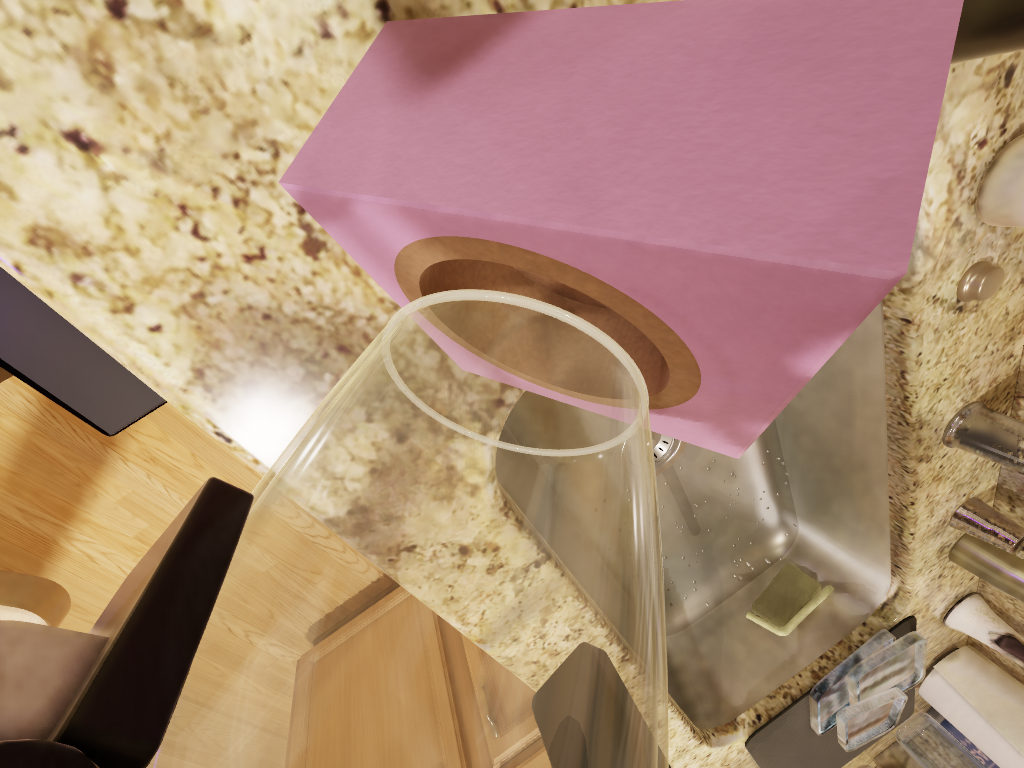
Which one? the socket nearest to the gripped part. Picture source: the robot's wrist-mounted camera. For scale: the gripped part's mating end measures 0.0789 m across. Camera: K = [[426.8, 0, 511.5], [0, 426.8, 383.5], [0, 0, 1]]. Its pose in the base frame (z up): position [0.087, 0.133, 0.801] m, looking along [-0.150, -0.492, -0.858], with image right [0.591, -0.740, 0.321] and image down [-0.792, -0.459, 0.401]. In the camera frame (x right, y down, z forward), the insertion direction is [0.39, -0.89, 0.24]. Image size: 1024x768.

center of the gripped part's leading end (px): (510, 388)
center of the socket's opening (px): (538, 342)
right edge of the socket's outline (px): (656, 394)
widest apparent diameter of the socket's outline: 268 px
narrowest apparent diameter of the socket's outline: 98 px
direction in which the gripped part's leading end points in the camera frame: [0.25, -0.81, 0.54]
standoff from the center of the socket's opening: 20.8 mm
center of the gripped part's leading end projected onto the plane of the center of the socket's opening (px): (540, 319)
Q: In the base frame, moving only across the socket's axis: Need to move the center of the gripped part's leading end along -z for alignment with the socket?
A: yes
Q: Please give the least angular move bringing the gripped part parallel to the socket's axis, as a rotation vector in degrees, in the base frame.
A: [2, -19, 4]
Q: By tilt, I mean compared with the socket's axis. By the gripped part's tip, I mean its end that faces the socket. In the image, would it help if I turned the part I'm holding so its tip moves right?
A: Yes
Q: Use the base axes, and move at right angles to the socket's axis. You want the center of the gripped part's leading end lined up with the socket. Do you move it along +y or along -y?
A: -y
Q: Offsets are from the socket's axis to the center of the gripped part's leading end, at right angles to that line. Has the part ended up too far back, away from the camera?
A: No
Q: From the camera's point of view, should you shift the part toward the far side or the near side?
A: The far side
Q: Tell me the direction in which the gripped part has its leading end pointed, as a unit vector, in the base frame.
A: [0.71, -0.08, -0.70]
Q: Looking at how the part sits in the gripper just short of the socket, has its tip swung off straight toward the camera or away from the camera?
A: Its tip has swung 19° away from the camera.
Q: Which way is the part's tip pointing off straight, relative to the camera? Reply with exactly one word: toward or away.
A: away
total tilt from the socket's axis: 20°
